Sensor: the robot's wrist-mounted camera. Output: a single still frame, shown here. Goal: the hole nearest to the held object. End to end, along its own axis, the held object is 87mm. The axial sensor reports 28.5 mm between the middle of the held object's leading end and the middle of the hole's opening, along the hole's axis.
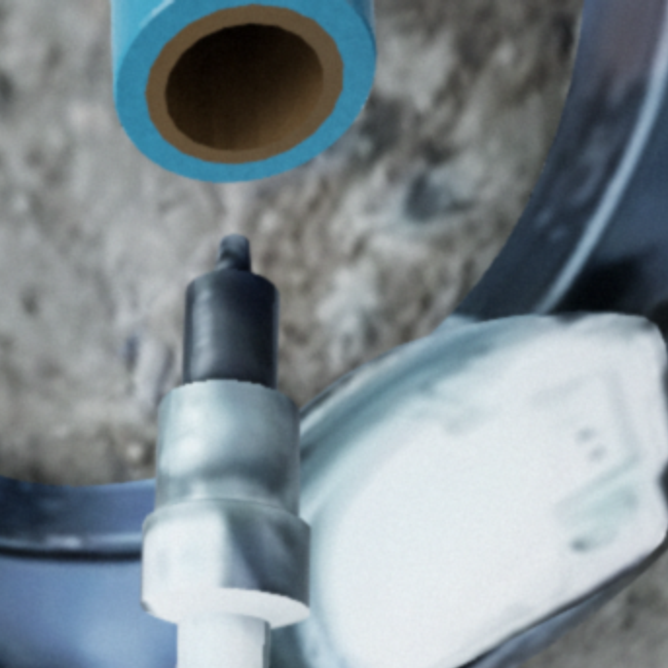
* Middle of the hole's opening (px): (243, 92)
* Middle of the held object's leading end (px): (234, 242)
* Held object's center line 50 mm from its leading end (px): (225, 612)
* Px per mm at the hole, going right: 7.1
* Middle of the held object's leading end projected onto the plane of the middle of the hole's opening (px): (225, 50)

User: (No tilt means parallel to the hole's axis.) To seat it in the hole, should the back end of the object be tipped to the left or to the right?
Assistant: right

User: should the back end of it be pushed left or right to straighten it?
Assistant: right

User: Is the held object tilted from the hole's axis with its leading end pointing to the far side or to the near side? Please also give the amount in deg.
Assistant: Near side, 1°

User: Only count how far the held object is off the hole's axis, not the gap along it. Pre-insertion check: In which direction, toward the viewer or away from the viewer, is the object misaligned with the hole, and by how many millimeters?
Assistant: Toward the viewer, 7.6 mm

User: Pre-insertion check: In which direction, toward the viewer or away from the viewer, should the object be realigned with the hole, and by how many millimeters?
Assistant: Away from the viewer, 7.6 mm

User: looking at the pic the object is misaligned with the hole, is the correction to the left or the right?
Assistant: to the right
